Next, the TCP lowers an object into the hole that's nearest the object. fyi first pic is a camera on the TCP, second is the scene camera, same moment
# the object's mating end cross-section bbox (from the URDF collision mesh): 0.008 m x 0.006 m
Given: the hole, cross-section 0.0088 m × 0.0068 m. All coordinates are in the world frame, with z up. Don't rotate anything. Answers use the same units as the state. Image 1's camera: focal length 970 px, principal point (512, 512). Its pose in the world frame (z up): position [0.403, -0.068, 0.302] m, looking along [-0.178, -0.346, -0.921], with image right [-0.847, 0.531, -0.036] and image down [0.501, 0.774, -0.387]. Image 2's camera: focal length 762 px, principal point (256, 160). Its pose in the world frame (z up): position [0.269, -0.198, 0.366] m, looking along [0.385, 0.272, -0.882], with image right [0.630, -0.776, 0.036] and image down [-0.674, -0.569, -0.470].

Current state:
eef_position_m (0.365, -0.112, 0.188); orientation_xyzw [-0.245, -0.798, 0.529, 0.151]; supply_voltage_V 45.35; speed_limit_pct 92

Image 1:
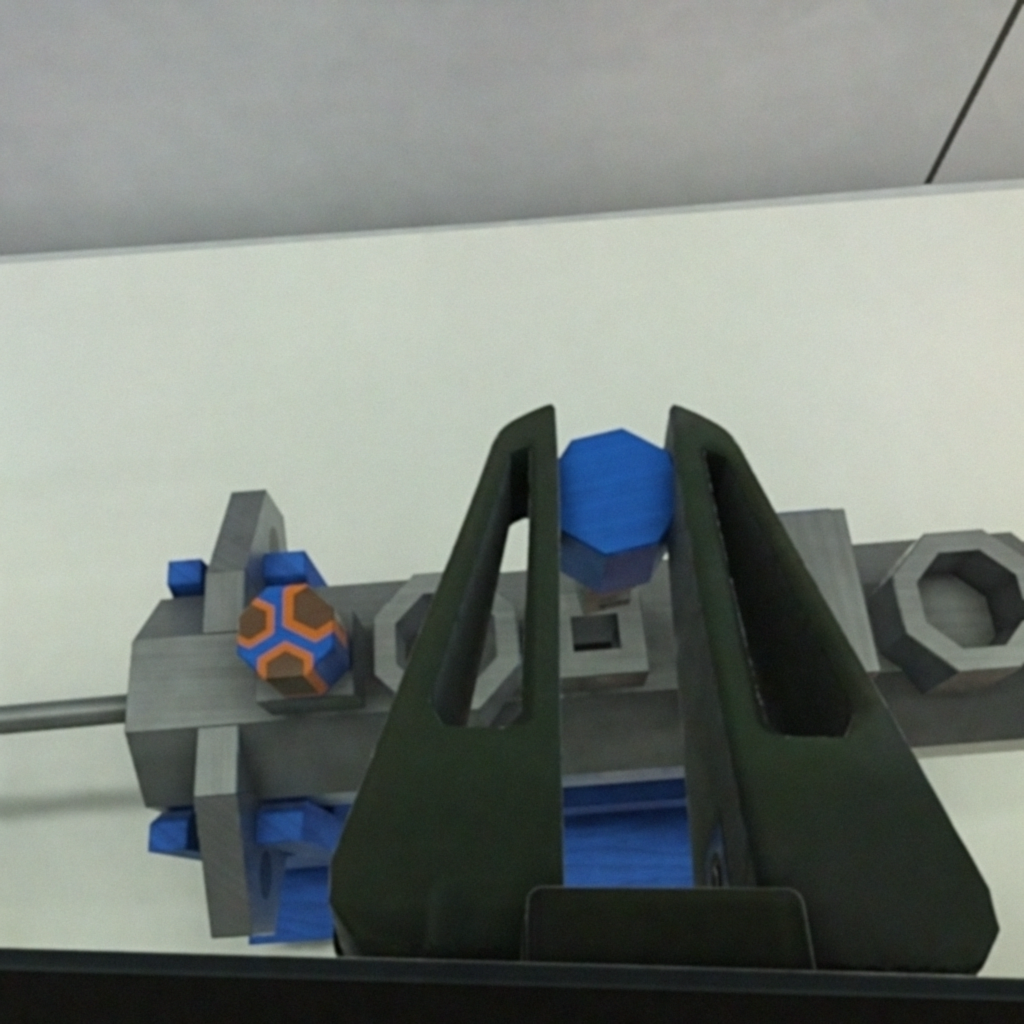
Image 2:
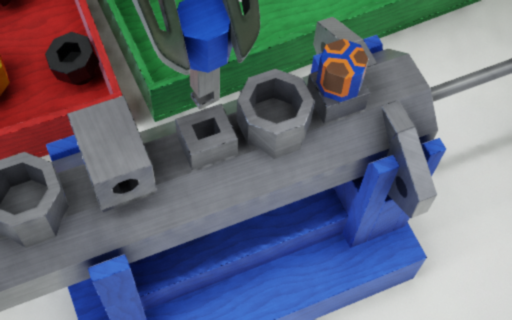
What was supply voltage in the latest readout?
45.35 V
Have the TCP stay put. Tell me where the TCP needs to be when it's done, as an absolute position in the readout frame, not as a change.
(0.365, -0.112, 0.188)
